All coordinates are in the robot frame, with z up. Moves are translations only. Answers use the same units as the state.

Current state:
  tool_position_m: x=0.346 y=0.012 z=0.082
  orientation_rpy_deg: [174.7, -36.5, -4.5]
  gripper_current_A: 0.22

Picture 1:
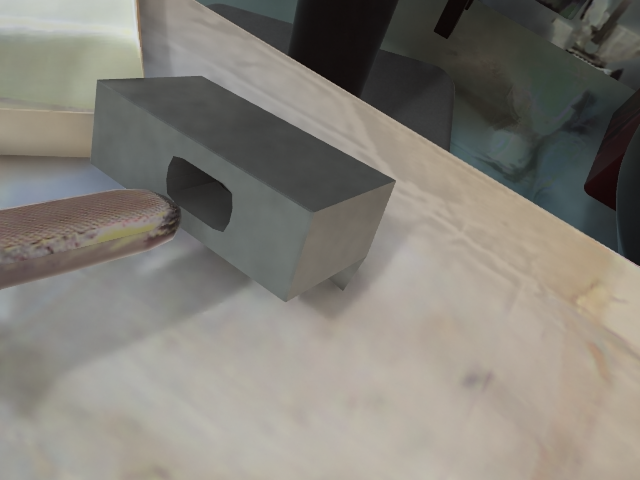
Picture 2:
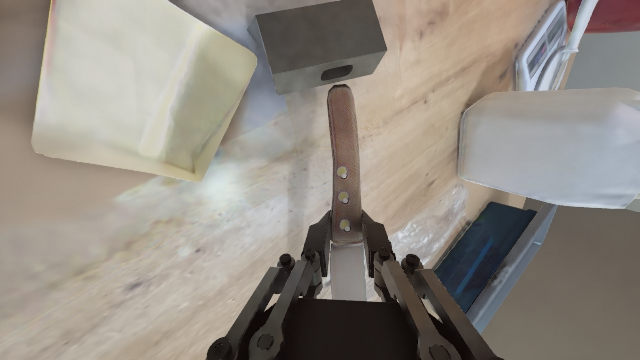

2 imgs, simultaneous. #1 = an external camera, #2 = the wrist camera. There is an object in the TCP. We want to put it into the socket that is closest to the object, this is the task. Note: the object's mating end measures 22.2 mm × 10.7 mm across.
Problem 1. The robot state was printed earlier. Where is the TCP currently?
x=0.346 y=0.012 z=0.082
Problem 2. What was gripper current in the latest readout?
0.22 A
